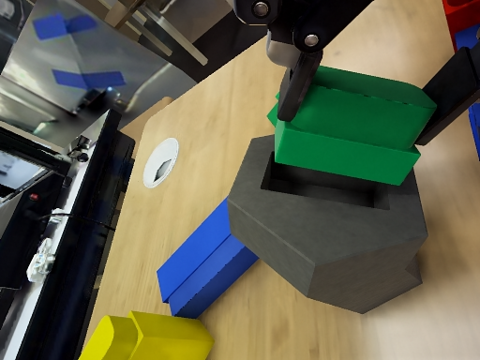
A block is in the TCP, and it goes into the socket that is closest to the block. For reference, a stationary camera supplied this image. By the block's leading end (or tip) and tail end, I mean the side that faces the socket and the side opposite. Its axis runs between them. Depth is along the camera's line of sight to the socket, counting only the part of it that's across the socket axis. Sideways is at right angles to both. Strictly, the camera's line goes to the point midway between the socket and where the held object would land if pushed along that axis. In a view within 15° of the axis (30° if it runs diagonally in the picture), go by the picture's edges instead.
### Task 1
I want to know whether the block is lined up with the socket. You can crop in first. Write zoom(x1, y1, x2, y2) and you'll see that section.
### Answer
zoom(200, 0, 480, 280)
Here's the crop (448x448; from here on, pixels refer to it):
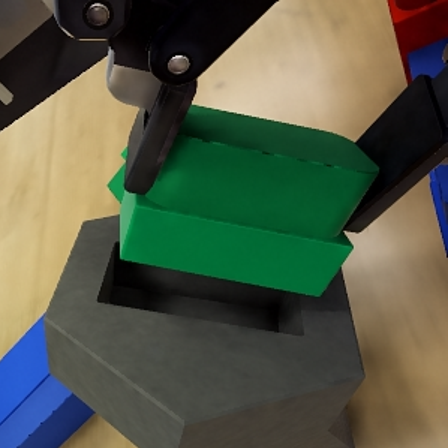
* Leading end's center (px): (213, 249)
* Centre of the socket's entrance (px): (198, 283)
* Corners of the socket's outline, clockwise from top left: (115, 241), (296, 266), (304, 336), (96, 302)
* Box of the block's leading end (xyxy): [119, 207, 321, 297]
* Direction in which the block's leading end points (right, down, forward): [-0.16, 0.75, 0.64]
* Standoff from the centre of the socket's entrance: 13.5 mm
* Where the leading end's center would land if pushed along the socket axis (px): (206, 279)
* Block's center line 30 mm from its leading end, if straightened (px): (232, 168)
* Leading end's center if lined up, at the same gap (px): (205, 253)
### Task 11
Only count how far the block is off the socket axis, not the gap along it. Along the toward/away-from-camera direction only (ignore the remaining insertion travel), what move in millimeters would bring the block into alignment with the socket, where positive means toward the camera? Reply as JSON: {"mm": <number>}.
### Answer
{"mm": 3.0}
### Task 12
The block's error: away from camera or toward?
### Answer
Away from the camera.
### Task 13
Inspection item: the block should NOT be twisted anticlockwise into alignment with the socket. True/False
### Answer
True
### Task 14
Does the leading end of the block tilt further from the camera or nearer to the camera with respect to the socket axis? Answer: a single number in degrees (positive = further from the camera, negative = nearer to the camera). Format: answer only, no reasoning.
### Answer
-7
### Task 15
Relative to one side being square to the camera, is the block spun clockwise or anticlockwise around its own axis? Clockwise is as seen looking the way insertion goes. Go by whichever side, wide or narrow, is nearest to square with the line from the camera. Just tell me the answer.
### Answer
Anticlockwise
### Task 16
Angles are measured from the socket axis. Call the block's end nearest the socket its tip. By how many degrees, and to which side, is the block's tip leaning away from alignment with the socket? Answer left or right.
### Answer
10 degrees, left
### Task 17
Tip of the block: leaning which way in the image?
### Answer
Left
